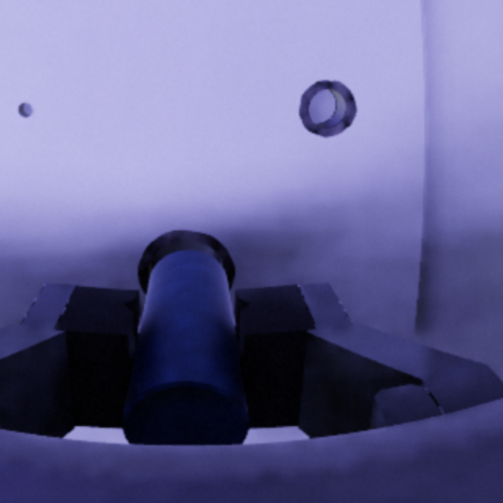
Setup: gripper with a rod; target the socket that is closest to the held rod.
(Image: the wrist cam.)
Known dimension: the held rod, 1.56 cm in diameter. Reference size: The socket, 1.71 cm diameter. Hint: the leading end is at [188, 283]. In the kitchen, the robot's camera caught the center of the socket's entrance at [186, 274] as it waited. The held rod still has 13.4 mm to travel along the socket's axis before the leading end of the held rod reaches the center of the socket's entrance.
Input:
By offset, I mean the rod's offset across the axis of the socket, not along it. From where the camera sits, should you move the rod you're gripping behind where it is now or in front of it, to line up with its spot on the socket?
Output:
Behind
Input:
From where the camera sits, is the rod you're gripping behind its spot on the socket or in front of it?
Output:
In front
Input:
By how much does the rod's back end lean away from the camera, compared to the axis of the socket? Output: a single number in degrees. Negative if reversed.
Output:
1
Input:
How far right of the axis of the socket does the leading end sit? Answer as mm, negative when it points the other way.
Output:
0.4
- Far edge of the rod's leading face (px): [188, 315]
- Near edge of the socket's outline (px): [186, 240]
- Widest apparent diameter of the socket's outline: 76 px
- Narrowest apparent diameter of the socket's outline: 66 px
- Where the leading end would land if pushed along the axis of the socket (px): [188, 260]
